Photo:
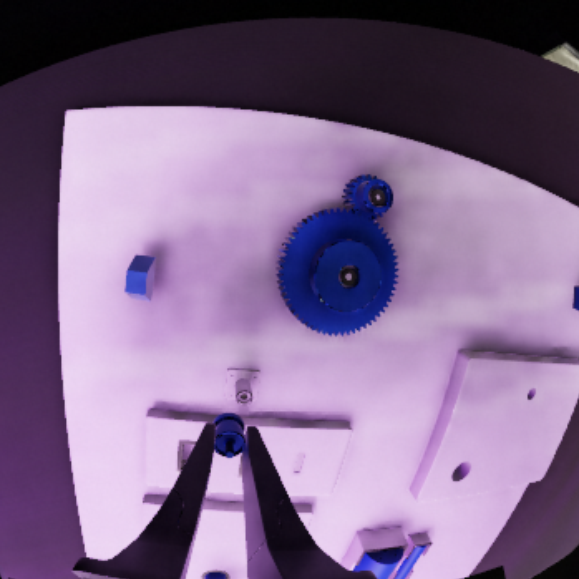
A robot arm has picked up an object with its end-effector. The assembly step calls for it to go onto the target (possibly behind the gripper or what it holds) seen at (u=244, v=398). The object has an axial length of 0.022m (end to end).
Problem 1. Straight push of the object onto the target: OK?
No. Move the object 9 mm to the right and 3 mm toward the viewer. Then push it straight on.
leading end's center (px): (228, 425)
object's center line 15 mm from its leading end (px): (229, 444)
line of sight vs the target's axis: 27 deg
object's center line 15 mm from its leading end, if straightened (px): (228, 444)
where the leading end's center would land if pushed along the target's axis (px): (227, 405)
